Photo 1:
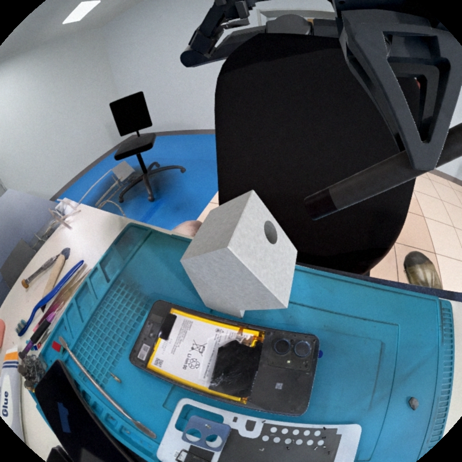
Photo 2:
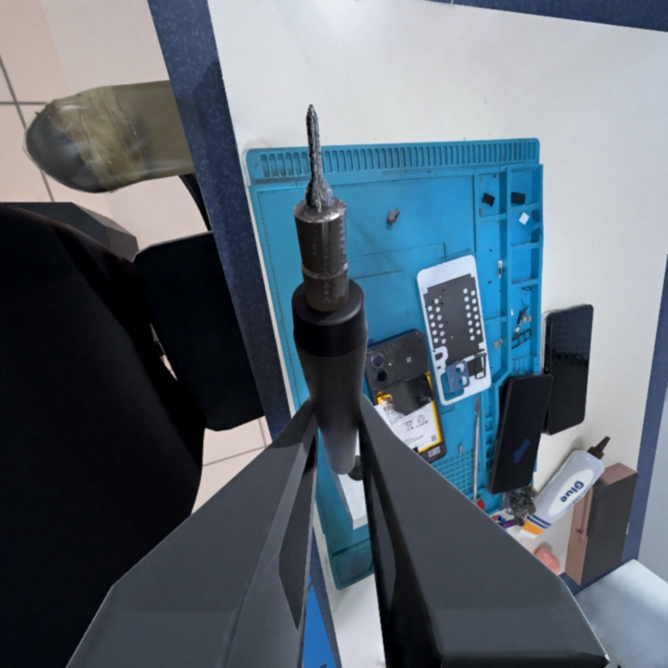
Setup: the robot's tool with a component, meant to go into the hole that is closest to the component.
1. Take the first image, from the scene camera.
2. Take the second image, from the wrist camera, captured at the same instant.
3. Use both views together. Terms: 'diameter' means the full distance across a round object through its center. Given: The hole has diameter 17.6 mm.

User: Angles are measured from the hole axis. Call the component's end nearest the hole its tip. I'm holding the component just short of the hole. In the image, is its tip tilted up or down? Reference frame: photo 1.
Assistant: Down
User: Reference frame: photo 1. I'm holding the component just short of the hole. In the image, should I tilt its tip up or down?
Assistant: Up
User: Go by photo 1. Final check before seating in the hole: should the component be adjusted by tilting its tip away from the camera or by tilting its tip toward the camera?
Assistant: It should be adjusted by tilting its tip 2° toward the camera.
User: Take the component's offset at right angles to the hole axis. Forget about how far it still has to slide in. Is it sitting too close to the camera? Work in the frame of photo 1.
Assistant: No
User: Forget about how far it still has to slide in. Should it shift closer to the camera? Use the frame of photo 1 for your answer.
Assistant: Yes
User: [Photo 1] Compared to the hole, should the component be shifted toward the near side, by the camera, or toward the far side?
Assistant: Toward the near side, 9 mm.
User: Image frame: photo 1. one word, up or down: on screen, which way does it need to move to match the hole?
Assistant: down
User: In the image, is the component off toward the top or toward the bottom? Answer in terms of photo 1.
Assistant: Top
